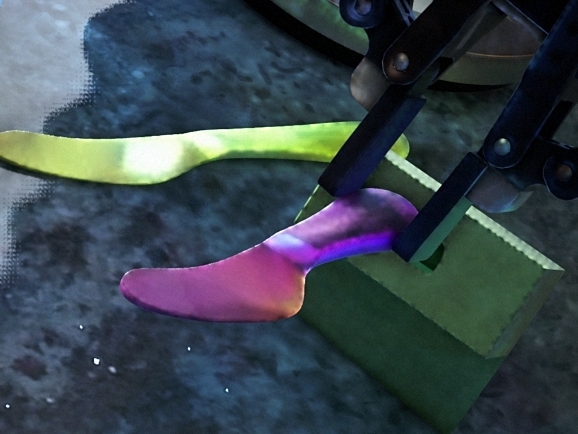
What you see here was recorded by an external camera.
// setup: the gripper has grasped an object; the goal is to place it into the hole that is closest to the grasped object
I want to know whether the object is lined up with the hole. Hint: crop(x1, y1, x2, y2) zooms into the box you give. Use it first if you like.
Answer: crop(270, 110, 480, 320)
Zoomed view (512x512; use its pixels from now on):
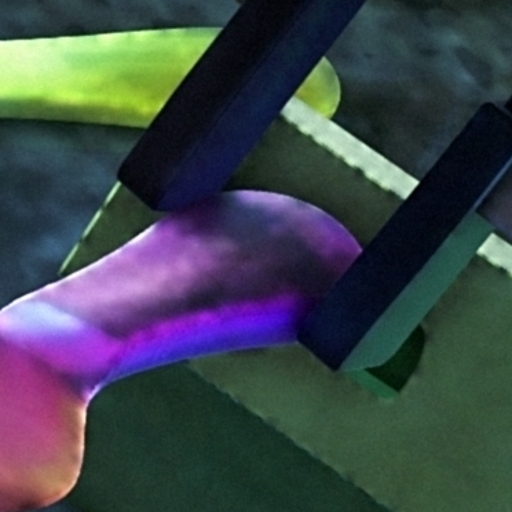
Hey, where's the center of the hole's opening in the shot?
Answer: (324, 296)
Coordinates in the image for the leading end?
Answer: (314, 239)
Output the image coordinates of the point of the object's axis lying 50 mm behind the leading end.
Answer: (160, 302)
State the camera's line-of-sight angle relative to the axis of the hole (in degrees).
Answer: 12.3°
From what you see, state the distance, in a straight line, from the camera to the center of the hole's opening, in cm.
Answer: 63.9 cm
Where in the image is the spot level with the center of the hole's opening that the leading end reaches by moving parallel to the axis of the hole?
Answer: (322, 240)
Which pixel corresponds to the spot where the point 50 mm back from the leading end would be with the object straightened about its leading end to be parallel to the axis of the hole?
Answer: (220, 221)
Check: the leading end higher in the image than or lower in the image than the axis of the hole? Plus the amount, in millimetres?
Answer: Higher, 6.9 mm
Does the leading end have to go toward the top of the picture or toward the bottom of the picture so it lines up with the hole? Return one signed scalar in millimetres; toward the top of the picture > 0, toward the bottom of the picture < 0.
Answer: -6.9
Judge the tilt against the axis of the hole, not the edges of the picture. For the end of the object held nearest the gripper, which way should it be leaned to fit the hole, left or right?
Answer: right
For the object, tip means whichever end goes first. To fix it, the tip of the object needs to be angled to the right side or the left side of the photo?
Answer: It needs to be angled to the left side.
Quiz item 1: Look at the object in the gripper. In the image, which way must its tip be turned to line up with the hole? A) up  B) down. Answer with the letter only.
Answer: B
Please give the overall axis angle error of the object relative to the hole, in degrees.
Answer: 13.6°
